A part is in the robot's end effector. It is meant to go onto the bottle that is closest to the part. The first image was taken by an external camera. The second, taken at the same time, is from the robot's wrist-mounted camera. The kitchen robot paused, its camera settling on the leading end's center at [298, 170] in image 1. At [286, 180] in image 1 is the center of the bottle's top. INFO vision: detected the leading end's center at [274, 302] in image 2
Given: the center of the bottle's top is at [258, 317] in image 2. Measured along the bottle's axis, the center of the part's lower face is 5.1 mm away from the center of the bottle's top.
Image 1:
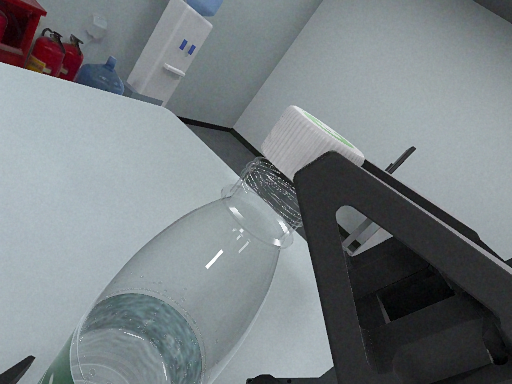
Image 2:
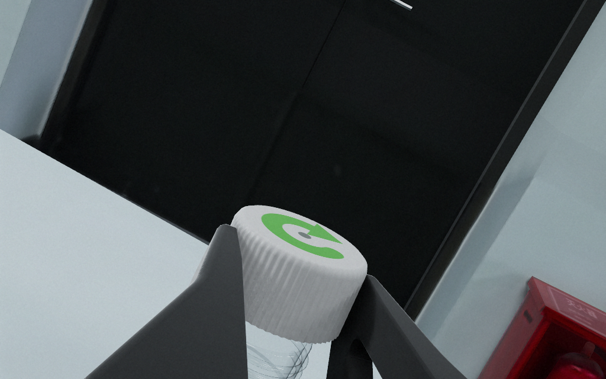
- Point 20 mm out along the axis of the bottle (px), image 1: [324, 135]
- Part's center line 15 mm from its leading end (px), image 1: [324, 134]
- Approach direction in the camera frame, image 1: [-0.60, 0.74, 0.32]
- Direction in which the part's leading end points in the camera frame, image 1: [-0.54, 0.76, 0.36]
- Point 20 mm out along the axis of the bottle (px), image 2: [297, 242]
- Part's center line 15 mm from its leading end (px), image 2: [301, 243]
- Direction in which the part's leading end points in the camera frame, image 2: [-0.39, 0.89, 0.22]
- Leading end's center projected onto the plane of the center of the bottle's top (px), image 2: [264, 321]
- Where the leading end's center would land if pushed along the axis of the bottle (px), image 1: [289, 181]
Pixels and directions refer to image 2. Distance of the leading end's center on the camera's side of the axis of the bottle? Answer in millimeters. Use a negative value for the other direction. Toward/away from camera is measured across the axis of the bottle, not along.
0.5
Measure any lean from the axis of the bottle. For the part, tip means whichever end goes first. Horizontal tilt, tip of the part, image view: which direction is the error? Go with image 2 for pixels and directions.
Right
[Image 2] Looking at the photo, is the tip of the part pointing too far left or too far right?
It's pointing too far right.
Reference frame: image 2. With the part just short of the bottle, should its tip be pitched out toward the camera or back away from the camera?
Back away from the camera
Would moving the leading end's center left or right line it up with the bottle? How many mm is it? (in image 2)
Left, 1.6 mm
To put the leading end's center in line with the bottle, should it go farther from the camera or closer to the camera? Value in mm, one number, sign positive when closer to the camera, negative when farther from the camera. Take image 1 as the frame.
1.5
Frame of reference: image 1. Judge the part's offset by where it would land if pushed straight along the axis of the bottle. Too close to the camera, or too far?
Too far.
